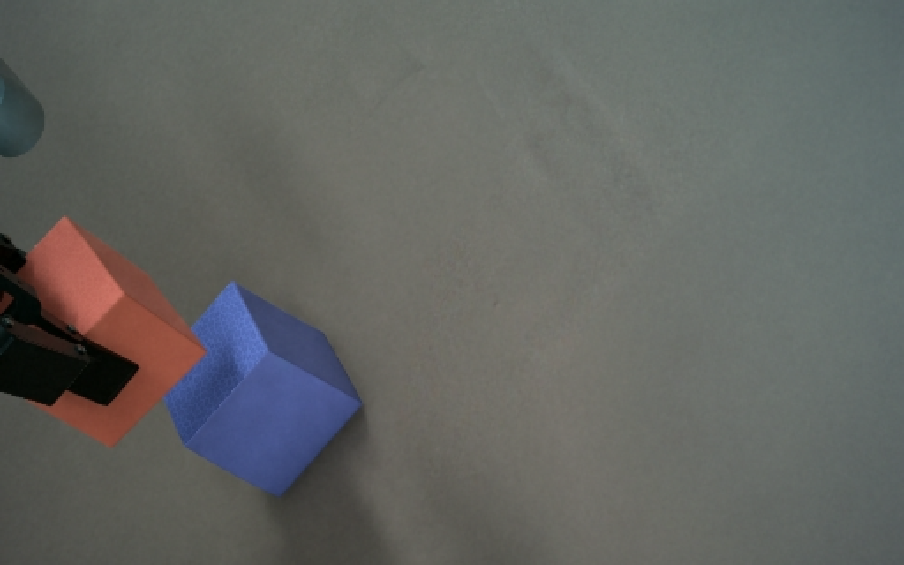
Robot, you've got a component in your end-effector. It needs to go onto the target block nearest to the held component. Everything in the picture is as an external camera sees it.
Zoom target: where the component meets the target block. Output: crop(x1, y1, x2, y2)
crop(0, 105, 460, 565)
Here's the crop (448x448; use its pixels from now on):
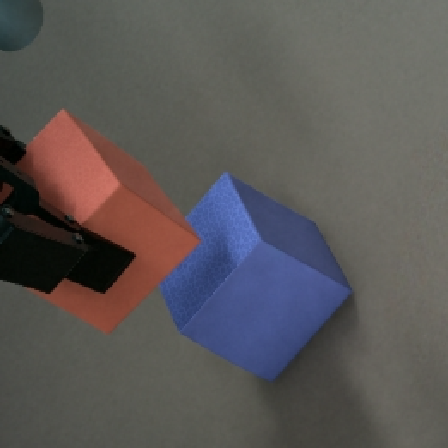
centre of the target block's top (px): x=201, y=250
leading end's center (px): x=126, y=250
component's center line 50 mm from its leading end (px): x=56, y=204
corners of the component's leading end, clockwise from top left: x=144, y=164, x=203, y=241, x=107, y=338, x=52, y=258
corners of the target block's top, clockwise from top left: x=225, y=169, x=260, y=239, x=177, y=333, x=146, y=260
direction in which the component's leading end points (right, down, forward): [0.49, 0.43, 0.76]
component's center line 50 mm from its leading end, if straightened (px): x=39, y=203
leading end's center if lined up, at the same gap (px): x=130, y=210
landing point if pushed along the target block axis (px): x=198, y=288
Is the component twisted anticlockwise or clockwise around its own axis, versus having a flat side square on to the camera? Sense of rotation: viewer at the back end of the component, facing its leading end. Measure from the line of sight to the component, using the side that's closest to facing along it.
clockwise
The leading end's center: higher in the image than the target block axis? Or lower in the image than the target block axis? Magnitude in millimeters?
lower, 16.6 mm
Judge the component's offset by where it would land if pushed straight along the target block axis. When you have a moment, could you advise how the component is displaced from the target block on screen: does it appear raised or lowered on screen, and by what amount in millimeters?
Lowered, 16.6 mm
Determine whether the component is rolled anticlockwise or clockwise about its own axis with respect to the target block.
anticlockwise
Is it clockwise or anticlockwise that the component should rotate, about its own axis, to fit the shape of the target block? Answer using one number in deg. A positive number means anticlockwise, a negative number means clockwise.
-5
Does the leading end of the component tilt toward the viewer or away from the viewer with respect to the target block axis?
away
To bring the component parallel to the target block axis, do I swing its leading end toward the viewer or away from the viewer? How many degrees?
toward, 14°
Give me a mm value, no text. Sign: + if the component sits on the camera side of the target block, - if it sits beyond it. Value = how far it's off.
13.6
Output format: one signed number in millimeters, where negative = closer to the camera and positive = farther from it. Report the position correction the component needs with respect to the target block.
13.6
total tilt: 14°
